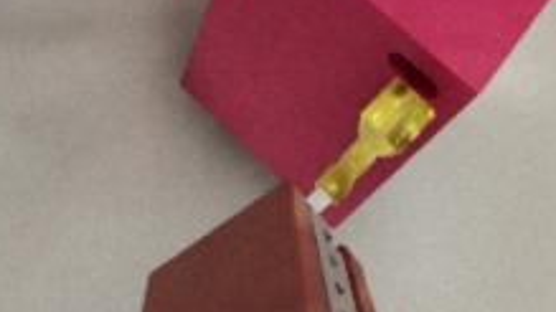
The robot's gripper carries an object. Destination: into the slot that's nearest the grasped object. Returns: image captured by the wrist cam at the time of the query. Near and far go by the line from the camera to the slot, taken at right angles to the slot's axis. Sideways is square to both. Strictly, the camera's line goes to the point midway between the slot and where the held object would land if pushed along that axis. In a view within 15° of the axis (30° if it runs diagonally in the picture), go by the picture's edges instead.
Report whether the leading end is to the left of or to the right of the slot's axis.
Right
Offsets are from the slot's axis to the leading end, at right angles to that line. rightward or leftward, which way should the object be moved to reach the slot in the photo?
leftward
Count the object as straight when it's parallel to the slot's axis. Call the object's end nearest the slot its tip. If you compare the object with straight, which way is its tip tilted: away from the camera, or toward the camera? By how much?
Toward the camera, 10 degrees
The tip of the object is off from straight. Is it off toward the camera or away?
toward
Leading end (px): [417, 93]
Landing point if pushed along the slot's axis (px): [423, 85]
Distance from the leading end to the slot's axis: 2.0 mm
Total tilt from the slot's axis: 10 degrees
